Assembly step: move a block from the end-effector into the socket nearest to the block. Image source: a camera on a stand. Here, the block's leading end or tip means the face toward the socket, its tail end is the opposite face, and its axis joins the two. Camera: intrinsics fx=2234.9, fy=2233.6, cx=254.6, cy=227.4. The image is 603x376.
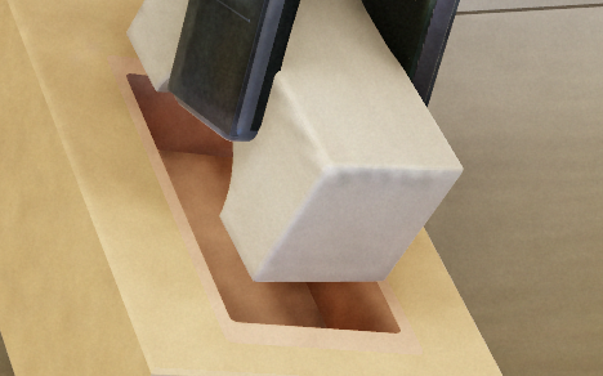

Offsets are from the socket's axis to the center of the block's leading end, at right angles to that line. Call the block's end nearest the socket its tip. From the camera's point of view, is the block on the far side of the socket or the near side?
The far side
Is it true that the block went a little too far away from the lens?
Yes
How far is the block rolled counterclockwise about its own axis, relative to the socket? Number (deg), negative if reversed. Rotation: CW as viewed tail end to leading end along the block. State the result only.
8
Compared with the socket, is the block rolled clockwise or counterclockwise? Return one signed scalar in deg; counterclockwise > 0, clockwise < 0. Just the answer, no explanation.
8
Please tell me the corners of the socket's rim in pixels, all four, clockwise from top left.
(124, 72), (282, 92), (402, 333), (231, 322)
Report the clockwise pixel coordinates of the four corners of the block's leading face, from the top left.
(122, 32), (252, 41), (385, 283), (251, 284)
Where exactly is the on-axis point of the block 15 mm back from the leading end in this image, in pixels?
(288, 96)
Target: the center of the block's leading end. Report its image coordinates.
(251, 155)
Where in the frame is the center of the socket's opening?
(258, 198)
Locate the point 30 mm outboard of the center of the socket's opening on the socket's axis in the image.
(325, 70)
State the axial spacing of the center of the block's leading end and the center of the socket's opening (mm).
6.2
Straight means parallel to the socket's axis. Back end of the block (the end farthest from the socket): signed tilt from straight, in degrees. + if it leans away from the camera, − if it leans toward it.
-3°
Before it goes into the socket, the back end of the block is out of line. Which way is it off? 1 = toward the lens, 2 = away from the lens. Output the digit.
1
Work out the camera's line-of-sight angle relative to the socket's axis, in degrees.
56
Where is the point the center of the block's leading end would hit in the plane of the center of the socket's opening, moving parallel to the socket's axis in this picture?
(238, 181)
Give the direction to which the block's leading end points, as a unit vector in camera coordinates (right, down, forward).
[-0.44, 0.67, 0.60]
